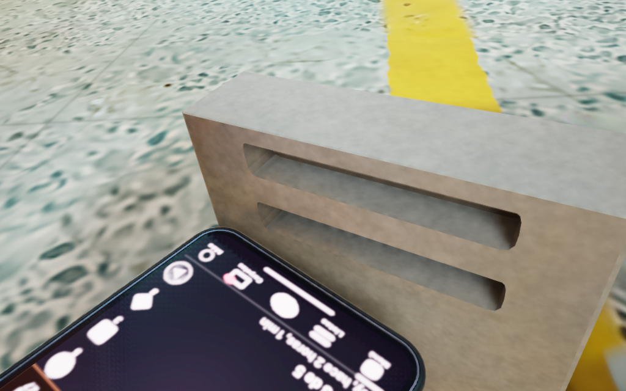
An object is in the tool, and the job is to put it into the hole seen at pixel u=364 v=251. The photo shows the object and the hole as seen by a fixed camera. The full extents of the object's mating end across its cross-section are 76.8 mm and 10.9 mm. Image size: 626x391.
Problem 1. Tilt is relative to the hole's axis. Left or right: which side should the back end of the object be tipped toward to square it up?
Right

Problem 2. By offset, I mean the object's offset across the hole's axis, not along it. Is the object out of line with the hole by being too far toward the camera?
No

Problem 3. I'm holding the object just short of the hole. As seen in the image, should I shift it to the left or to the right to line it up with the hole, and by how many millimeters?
To the right, 5 mm

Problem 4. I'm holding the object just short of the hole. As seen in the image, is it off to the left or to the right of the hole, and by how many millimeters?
To the left, 5 mm

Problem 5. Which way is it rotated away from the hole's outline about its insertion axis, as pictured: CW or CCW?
CW
